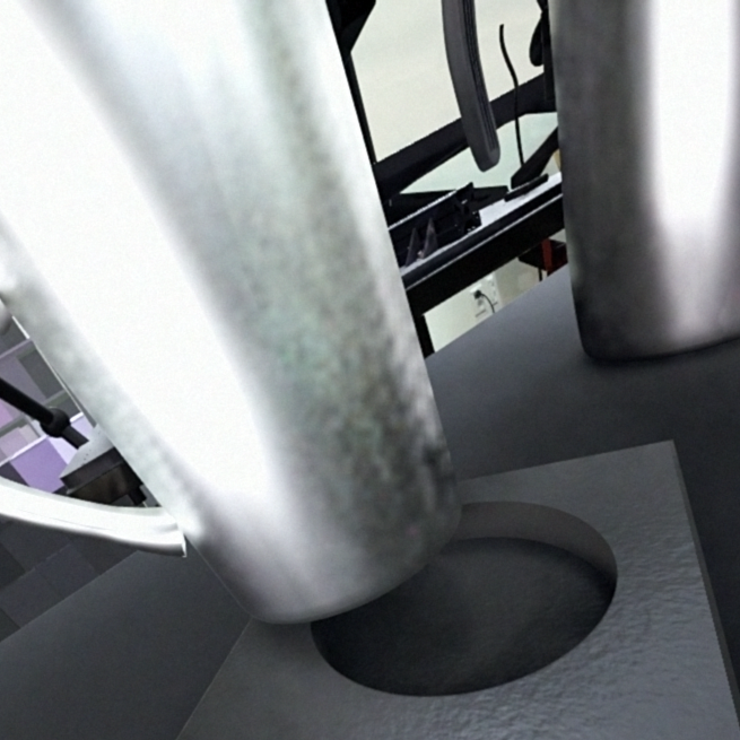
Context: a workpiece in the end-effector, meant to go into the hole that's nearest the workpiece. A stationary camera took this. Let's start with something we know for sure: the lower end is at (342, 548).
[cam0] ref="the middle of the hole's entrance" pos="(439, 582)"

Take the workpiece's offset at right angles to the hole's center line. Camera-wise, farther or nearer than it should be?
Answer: Farther
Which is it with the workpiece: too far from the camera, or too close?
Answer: Too far from the camera, 20 mm.
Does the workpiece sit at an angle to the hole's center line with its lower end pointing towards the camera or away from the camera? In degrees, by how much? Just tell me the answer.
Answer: Towards, 5°
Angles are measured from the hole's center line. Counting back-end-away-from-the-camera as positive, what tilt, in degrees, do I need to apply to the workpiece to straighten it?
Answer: -5 degrees
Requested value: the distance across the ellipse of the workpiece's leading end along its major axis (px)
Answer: 240 px
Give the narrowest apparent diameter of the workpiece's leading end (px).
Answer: 104 px
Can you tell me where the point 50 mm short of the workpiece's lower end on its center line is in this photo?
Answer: (259, 388)
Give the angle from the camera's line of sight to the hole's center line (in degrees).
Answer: 52°
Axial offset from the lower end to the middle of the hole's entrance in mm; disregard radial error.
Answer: 8 mm
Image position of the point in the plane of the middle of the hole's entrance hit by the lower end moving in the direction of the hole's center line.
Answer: (352, 569)
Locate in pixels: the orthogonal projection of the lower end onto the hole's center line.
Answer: (430, 557)
